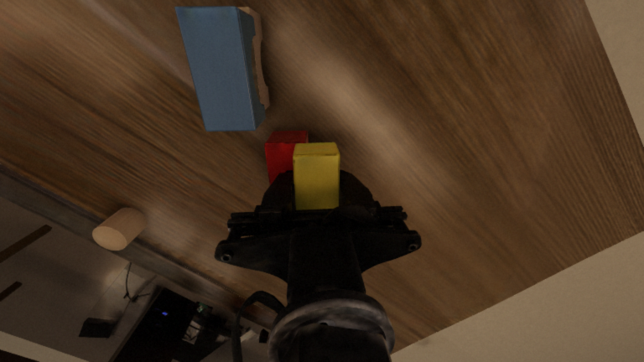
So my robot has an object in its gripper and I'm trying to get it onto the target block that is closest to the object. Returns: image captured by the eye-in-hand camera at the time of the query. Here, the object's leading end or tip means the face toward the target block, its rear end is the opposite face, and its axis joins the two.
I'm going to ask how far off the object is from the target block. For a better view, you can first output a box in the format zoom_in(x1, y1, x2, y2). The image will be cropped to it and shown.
zoom_in(220, 100, 400, 280)
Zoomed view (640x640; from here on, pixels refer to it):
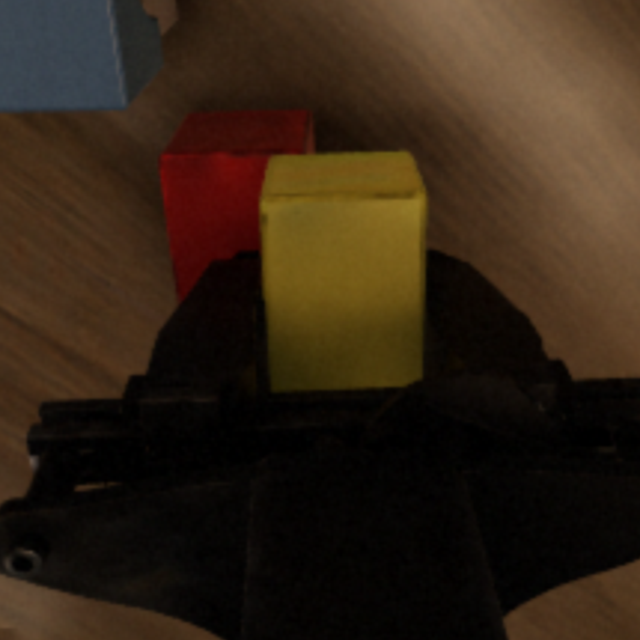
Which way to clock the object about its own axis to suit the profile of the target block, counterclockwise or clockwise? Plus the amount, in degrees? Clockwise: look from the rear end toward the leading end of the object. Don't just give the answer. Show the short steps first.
Across its leading end, its midline runs from (272, 291) to (409, 287)
Matched to the target block, that would run from (272, 292) to (409, 286)
So it's rolled about 1° clockwise
=> 1° counterclockwise
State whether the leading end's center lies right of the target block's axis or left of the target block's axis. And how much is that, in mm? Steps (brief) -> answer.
Leading end at (341, 289), target block at (242, 284)
Gap along the axis ≈ 4.9 mm
Pushed straight on, it lands at (341, 278)
Its miss has a component of 96.7 px right
Scale that way ≈ 4.53 px/mm
Offset = 96.7 / 4.53 = 21.3 mm
=> 21.3 mm right
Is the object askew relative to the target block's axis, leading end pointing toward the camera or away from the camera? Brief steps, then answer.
If it were straight, the object would be seen about 28° from end-on
It's seen about 23° from end-on
Its rear end leans 28 - 23 = 5° toward the camera, so its leading end points away from the camera
=> Away
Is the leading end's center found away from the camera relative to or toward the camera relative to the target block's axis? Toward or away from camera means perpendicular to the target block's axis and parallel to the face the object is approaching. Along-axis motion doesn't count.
Toward
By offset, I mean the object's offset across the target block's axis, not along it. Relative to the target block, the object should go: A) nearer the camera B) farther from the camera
B
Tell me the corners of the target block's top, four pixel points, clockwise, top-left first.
(154, 152), (306, 149), (318, 397), (188, 399)
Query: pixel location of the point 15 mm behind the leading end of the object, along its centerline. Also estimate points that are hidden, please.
(344, 318)
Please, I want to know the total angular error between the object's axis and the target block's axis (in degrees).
6
